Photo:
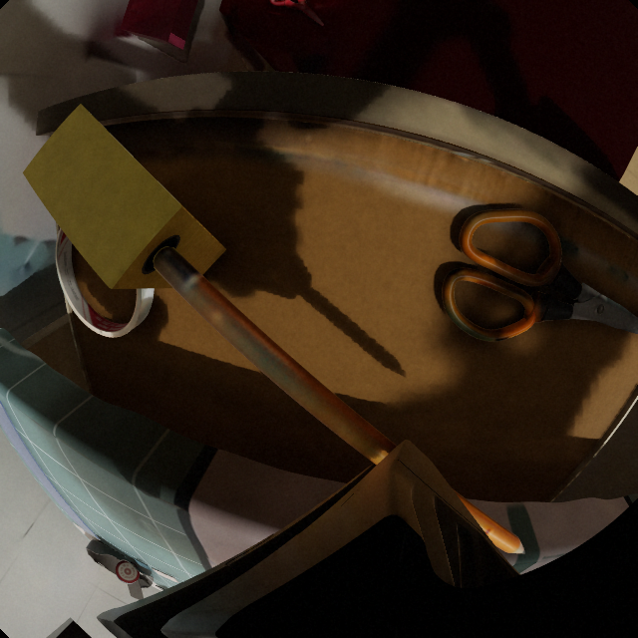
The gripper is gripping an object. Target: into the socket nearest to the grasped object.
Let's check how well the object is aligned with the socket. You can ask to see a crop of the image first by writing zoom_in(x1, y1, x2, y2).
zoom_in(120, 210, 270, 360)
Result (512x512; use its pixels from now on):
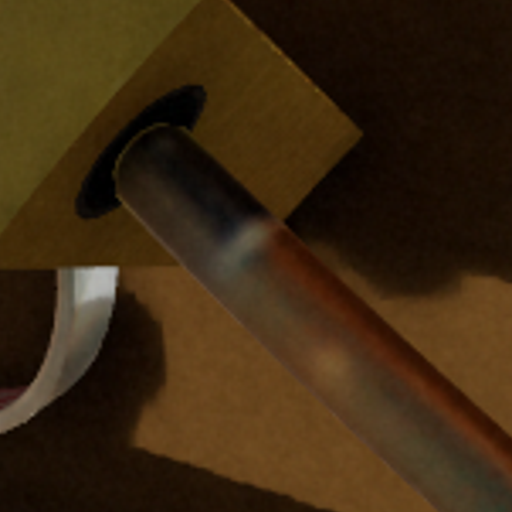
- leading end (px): (140, 151)
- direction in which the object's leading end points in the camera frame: [-0.75, -0.67, -0.04]
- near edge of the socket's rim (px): (123, 133)
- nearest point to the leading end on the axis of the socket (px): (152, 164)
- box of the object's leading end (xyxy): [104, 113, 174, 188]
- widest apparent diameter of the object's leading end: 94 px
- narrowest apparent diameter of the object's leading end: 42 px
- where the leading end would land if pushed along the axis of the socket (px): (128, 139)

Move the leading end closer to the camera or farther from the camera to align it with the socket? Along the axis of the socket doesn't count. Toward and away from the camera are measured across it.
farther

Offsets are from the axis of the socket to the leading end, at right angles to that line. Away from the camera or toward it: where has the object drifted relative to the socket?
Toward it
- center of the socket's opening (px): (141, 152)
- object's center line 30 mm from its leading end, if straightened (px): (409, 419)
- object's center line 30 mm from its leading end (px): (409, 414)
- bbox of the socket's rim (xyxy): [84, 93, 197, 211]

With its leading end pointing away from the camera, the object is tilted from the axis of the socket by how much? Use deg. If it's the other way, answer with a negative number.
9

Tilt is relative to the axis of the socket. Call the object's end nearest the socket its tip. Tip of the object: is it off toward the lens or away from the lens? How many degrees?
Away from the lens, 9°
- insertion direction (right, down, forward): [-0.70, -0.69, -0.19]
